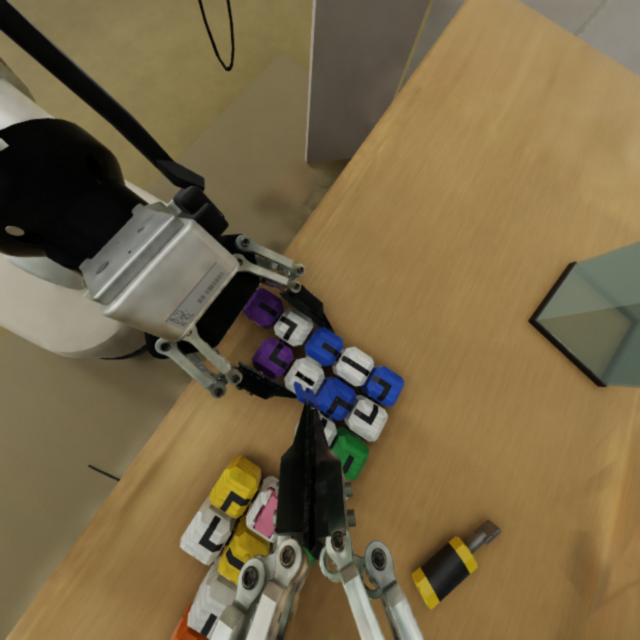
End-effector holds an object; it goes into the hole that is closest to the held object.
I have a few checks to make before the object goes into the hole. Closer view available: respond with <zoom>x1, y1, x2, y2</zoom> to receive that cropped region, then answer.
<zoom>250, 340, 350, 440</zoom>
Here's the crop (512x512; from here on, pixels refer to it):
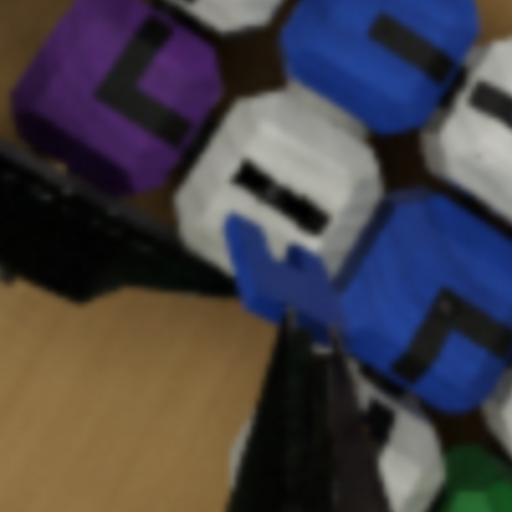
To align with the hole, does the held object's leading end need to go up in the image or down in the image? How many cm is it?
up, 0.35 cm
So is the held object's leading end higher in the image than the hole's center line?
no
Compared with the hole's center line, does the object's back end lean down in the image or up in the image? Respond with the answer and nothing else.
down
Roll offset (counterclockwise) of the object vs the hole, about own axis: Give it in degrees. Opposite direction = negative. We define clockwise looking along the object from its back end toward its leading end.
0.9
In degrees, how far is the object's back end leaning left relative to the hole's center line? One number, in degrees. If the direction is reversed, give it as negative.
-8.4
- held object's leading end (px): (269, 233)
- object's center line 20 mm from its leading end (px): (296, 314)
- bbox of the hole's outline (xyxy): [230, 159, 331, 237]
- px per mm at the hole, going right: 6.2
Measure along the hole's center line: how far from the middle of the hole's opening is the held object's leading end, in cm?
Hard to tell from nearly end-on: about 0.80 to 2.70 cm. A side view would settle it.
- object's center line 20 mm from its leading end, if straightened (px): (275, 251)
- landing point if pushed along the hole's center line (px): (265, 221)
